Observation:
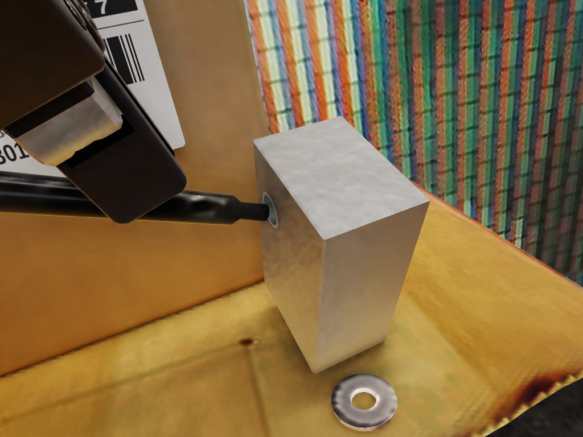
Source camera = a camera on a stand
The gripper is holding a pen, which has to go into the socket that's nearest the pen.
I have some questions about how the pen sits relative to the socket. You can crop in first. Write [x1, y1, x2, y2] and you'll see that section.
[160, 150, 290, 280]
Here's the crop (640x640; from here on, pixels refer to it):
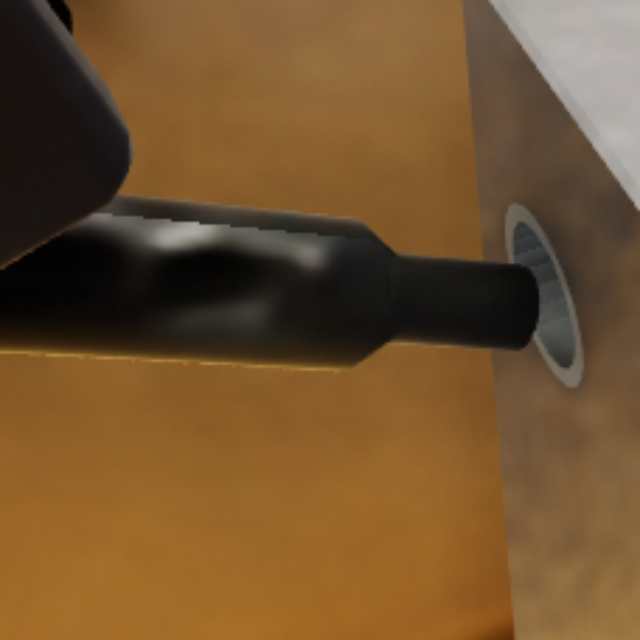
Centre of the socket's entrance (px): (543, 295)
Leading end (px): (516, 307)
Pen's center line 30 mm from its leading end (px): (91, 274)
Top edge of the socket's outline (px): (518, 222)
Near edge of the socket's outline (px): (562, 289)
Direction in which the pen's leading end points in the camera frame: [0.82, 0.06, 0.58]
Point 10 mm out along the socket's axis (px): (406, 341)
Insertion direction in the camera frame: [0.90, -0.31, 0.30]
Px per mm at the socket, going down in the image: 14.5
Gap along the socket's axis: 2.0 mm
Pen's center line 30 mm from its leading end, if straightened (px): (86, 451)
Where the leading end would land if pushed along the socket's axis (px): (543, 299)
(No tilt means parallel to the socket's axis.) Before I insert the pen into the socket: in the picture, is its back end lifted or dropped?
Lifted
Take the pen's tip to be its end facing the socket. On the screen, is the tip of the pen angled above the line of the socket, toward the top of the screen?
No
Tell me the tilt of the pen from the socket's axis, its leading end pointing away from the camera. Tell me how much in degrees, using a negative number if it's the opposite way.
19.2
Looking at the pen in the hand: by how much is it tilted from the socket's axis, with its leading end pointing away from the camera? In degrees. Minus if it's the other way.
19.2
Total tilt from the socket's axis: 27.1°
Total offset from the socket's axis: 0.3 mm
